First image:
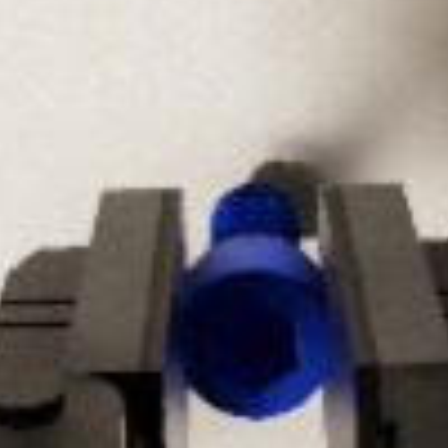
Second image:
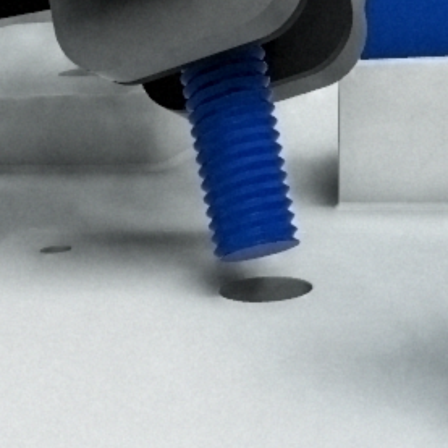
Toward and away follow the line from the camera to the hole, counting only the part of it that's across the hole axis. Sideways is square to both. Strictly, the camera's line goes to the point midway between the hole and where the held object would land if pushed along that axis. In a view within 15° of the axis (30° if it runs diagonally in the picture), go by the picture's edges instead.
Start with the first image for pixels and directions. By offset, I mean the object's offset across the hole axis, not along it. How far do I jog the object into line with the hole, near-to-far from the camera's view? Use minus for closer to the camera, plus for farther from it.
-1.0 mm
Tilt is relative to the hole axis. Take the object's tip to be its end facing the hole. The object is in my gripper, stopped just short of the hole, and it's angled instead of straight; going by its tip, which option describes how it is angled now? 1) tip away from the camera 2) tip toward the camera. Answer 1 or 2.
1
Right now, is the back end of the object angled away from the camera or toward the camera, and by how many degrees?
Toward the camera, 22.7 degrees
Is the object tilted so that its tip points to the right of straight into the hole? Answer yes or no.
no
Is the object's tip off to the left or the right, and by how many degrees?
The left, 9.9°
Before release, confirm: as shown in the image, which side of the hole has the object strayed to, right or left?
Left
